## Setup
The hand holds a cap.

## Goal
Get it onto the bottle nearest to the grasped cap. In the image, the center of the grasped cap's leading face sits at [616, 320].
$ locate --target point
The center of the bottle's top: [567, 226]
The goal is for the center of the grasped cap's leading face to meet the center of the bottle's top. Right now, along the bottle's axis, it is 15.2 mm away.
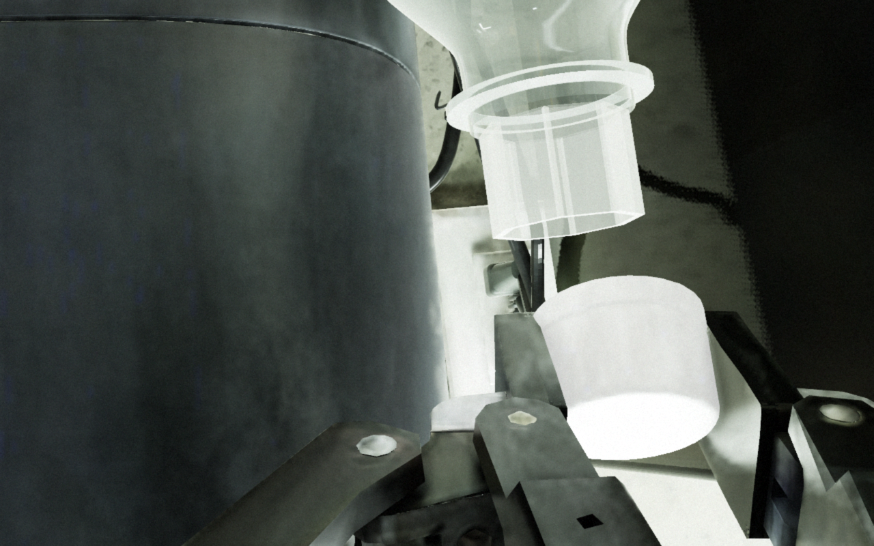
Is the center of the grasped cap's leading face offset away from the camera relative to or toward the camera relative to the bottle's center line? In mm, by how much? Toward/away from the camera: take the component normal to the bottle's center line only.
Away, 15.2 mm

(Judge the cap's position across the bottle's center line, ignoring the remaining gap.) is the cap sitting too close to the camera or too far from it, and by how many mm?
too far from the camera, 15.2 mm

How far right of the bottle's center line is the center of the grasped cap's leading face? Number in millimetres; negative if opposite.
5.4

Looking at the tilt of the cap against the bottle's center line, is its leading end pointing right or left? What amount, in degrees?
Right, 1°

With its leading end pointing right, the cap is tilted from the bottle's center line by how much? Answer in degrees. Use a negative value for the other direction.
1

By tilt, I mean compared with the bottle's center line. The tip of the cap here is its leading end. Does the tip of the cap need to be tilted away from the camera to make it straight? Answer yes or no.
no
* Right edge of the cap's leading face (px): [703, 310]
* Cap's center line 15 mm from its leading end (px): [626, 401]
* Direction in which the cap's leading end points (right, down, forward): [-0.02, -0.84, 0.54]
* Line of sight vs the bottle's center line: 82°
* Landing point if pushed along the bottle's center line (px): [602, 233]
